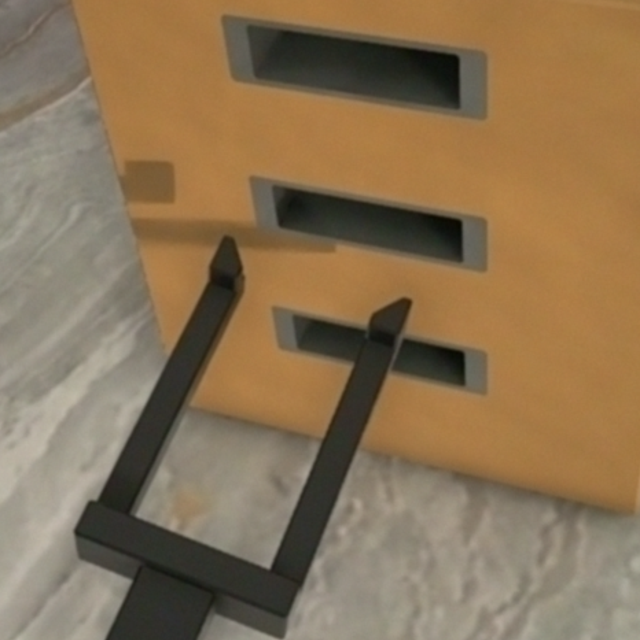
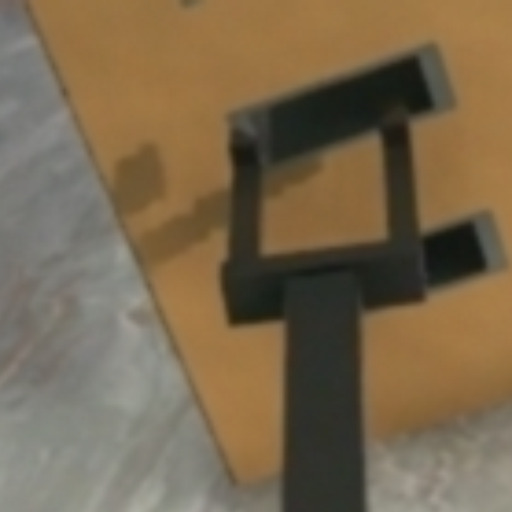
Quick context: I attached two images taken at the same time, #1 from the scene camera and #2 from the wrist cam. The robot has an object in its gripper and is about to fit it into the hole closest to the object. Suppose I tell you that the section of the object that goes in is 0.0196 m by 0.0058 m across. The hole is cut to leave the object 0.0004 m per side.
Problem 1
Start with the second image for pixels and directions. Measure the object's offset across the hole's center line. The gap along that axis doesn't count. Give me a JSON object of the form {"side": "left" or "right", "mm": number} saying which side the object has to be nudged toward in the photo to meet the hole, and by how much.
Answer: {"side": "right", "mm": 2}
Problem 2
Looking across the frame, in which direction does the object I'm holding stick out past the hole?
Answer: To the left.
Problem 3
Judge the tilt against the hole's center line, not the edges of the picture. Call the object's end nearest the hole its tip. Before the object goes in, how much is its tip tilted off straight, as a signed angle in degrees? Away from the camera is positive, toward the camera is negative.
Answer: -5°
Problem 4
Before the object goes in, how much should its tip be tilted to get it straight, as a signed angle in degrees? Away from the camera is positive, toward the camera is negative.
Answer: +5°
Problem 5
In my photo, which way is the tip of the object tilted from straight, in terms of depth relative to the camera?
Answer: Toward the camera
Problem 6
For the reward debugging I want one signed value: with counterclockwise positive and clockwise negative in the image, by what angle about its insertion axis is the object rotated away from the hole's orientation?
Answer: -12°
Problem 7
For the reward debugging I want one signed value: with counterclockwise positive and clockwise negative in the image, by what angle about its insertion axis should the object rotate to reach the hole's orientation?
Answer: 12°
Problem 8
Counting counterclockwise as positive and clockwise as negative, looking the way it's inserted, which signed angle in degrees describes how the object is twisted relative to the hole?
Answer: -12°
